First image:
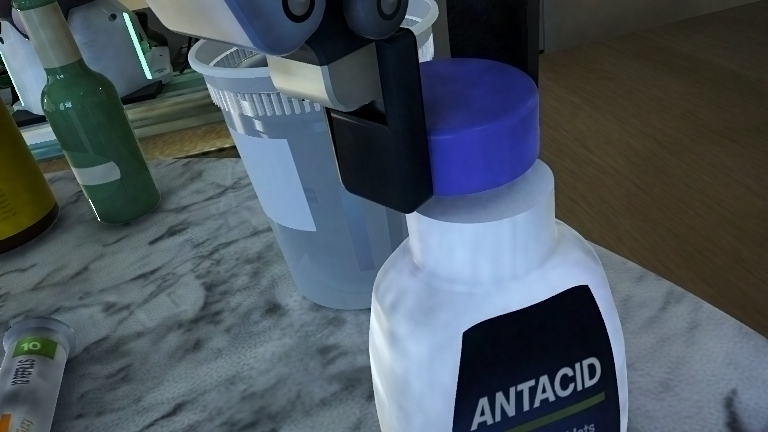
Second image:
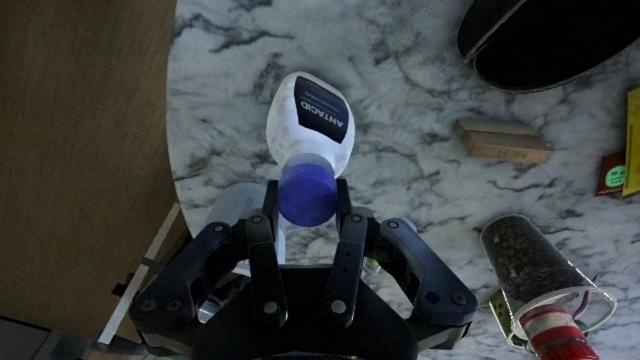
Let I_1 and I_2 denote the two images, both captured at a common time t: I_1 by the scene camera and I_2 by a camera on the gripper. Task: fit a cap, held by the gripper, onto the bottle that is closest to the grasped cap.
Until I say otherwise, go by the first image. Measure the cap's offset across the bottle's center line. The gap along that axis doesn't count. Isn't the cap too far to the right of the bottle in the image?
No
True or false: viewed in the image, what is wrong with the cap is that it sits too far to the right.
False
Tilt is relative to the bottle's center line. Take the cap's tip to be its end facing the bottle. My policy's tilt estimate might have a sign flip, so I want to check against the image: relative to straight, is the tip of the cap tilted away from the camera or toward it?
The tip is tilted away from the camera.
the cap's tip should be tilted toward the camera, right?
yes
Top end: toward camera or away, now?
toward
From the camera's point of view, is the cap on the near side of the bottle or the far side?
The far side.
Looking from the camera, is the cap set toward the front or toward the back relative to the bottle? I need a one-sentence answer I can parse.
It is set toward the back.
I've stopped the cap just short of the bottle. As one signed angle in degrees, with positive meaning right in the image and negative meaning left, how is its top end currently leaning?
2.9°
